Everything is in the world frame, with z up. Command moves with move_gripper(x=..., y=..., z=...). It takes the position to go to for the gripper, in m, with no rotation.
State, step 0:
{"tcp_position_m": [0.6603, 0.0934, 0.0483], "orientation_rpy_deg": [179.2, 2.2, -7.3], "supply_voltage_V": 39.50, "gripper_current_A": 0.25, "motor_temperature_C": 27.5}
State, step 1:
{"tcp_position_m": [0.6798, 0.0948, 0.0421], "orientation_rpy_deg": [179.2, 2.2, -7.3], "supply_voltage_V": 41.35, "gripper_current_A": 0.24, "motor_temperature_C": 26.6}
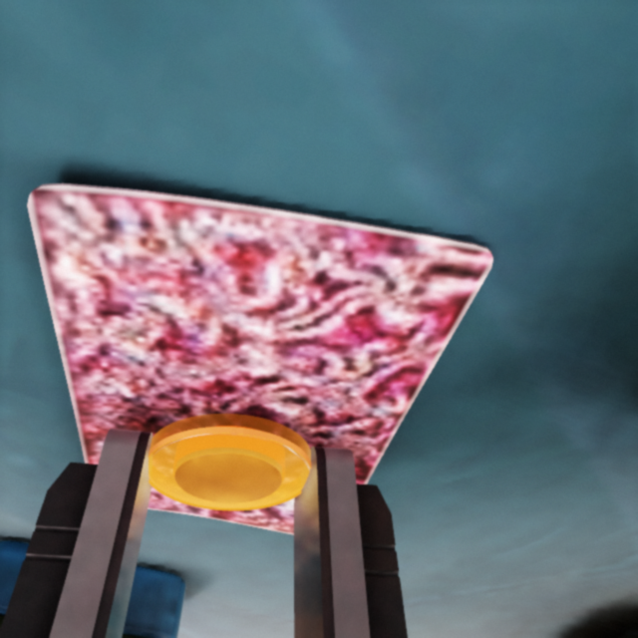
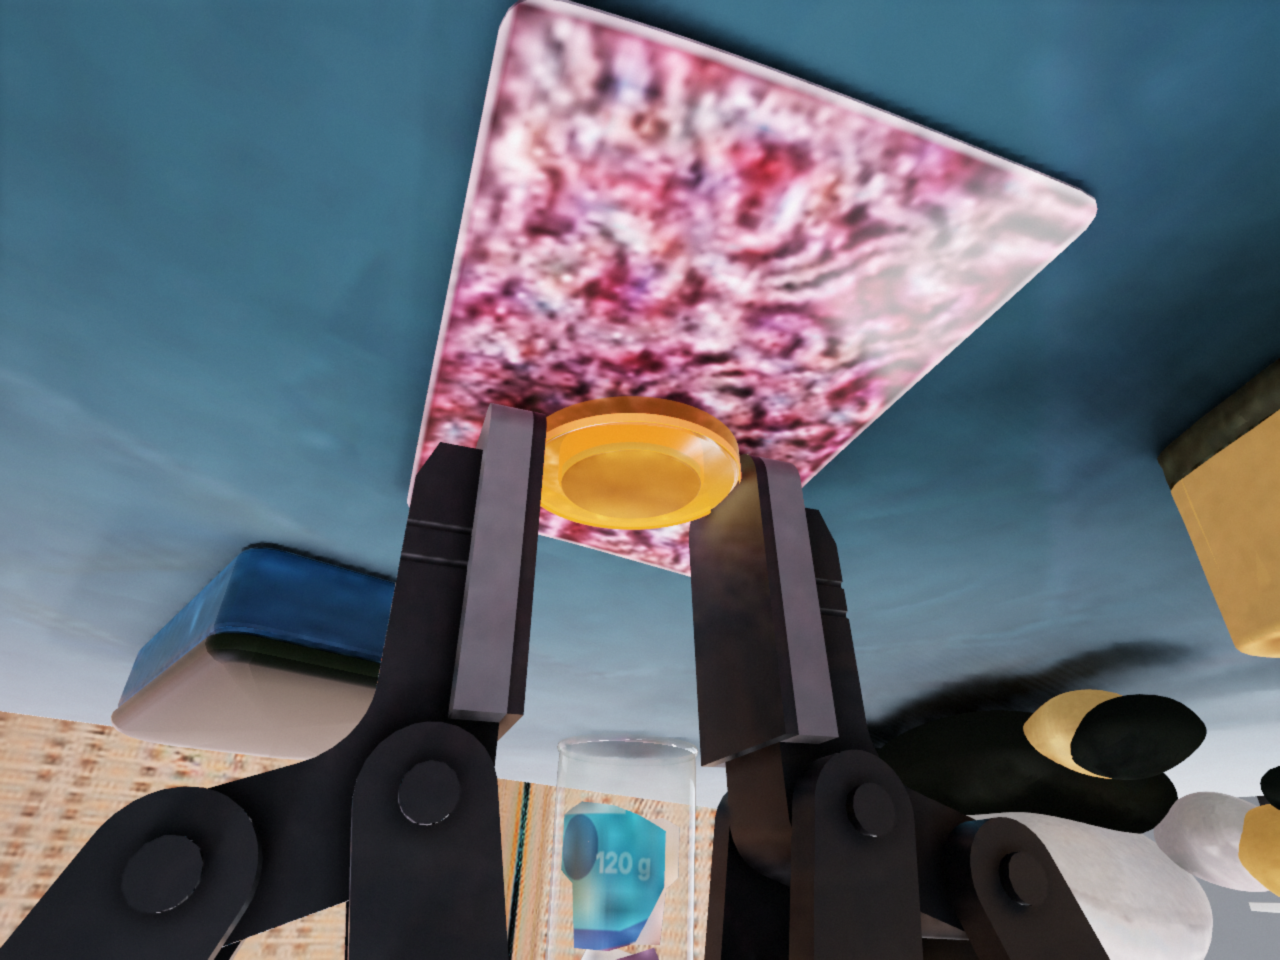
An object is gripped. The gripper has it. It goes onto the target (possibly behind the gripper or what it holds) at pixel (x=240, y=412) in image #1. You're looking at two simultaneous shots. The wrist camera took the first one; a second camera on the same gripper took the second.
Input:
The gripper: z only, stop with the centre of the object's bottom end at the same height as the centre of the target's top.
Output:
move_gripper(x=0.6798, y=0.0948, z=0.0387)
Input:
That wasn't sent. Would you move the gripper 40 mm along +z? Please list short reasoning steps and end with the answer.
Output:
Now at [0.6798, 0.0948, 0.0421]
Move by [0.0000, 0.0000, 0.0400]
x: 0.6798 + 0.0000 = 0.6798
y: 0.0948 + 0.0000 = 0.0948
z: 0.0421 + 0.0400 = 0.0821
Final answer: move_gripper(x=0.6798, y=0.0948, z=0.0821)
